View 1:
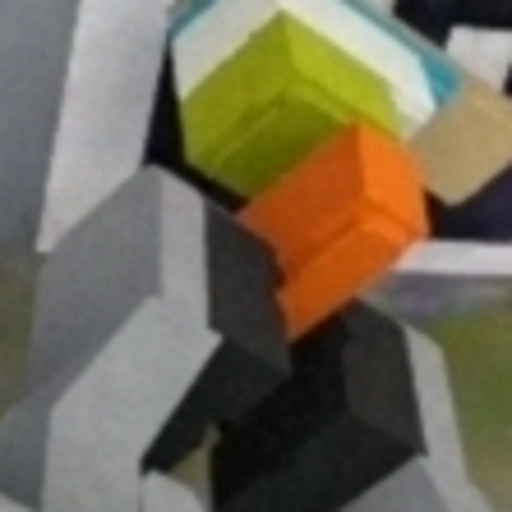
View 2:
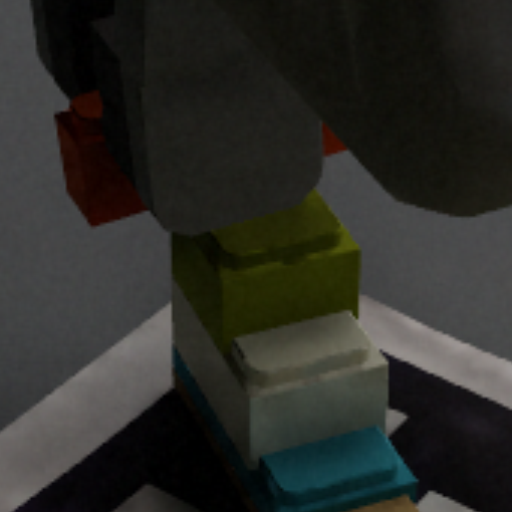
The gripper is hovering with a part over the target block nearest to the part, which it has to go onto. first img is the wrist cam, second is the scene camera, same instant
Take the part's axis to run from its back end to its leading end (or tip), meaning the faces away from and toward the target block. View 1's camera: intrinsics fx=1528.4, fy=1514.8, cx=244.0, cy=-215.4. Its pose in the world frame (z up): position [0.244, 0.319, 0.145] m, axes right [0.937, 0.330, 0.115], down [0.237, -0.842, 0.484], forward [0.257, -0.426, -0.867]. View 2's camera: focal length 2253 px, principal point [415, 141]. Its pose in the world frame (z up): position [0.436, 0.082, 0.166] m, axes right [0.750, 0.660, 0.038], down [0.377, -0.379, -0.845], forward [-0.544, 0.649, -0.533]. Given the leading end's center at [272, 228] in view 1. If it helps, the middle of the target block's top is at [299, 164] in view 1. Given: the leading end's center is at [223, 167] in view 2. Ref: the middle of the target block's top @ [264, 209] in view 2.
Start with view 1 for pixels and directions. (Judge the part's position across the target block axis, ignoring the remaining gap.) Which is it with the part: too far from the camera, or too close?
Too far from the camera, 2 mm.

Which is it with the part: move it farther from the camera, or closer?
Move it closer to the camera, 2 mm.

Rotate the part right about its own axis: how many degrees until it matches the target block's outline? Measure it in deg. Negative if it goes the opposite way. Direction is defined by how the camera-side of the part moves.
1

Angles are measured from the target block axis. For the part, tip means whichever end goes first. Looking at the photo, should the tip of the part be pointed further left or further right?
It should be pointed further left.

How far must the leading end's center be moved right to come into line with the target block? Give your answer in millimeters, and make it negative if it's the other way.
4

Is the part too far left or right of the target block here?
left

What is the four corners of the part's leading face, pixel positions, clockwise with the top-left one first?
[135, 295], [357, 116], [417, 157], [194, 329]

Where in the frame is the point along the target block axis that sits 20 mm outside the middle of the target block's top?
[333, 321]

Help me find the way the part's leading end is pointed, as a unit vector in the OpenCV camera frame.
[-0.02, -0.51, 0.86]

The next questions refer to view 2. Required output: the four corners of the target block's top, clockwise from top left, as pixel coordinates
[179, 189], [299, 163], [350, 230], [225, 259]

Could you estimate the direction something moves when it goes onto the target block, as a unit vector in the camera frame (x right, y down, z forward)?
[-0.04, 0.85, 0.53]

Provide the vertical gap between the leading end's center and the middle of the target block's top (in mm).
6 mm

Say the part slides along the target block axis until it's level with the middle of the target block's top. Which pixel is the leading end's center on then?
[223, 213]

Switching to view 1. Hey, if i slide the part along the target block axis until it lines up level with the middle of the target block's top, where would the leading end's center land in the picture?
[264, 185]
